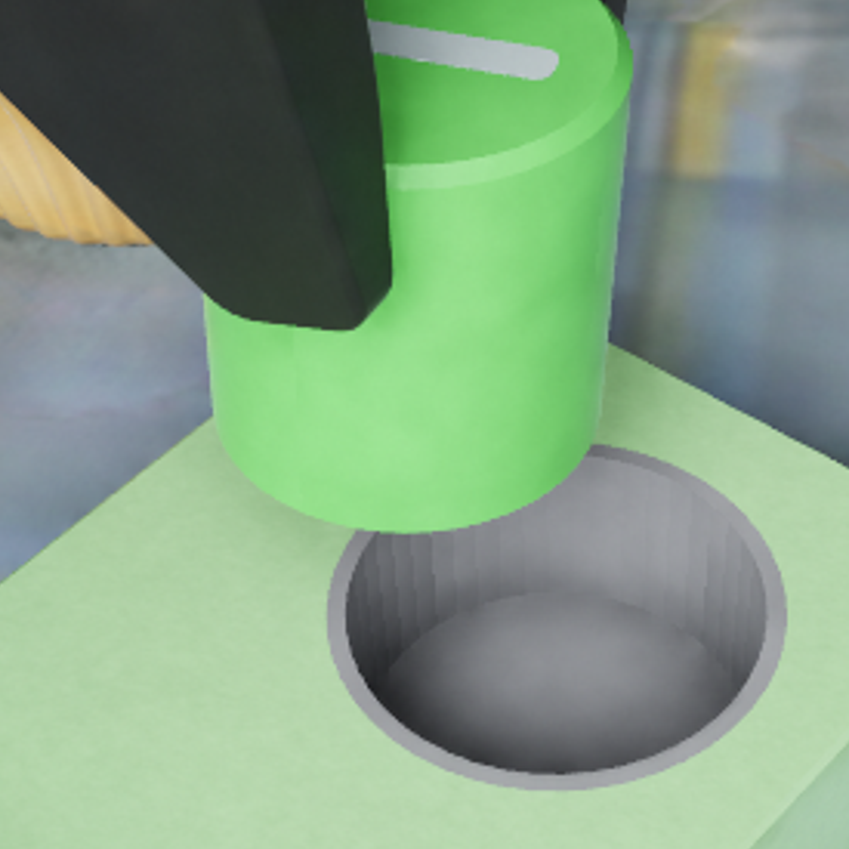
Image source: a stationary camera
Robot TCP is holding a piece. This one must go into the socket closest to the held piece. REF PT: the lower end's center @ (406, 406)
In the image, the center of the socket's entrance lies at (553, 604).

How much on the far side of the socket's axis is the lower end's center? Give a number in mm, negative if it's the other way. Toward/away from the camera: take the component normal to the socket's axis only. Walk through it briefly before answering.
Lower end at (406, 406), socket at (553, 604)
Gap along the axis ≈ 16.0 mm
Pushed straight in, it lands at (418, 552)
Its miss has a component of 58.1 px further from the camera
Scale that way ≈ 9.75 px/mm
Offset = 58.1 / 9.75 = 6.0 mm
=> +6.0
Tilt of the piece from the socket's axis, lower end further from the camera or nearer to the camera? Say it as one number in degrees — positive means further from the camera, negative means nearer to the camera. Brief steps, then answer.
Lower end at (406, 406)
30 mm back along its center line: (407, 42)
If it were straight, that would be at (376, 56)
The difference has a component of 13.0 px further from the camera
At about 9.5 px/mm, that's 13.0 / 9.5 = 1.4 mm
Its rear end leans asin(1.4 / 30) = 3° that way, so its lower end points nearer to the camera
=> -3
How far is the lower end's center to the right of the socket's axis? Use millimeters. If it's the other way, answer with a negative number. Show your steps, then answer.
Lower end at (406, 406), socket at (553, 604)
Gap along the axis ≈ 16.0 mm
Pushed straight in, it lands at (418, 552)
Its miss has a component of 132.2 px to the left
Scale that way ≈ 12.98 px/mm
Offset = 132.2 / 12.98 = 10.2 mm
=> -10.2
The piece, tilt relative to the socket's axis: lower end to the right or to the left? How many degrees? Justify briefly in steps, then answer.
Lower end at (406, 406)
30 mm back along its center line: (407, 42)
If it were straight, that would be at (376, 56)
The difference has a component of 31.0 px to the right
At about 16.16 px/mm, that's 31.0 / 16.16 = 1.9 mm
Its rear end leans asin(1.9 / 30) = 4° that way, so its lower end points to the left
=> left, 4°
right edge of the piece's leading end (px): (599, 404)
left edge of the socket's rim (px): (344, 614)
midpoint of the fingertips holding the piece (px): (428, 169)
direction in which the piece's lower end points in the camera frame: [0.03, 0.68, 0.73]
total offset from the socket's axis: 11.8 mm
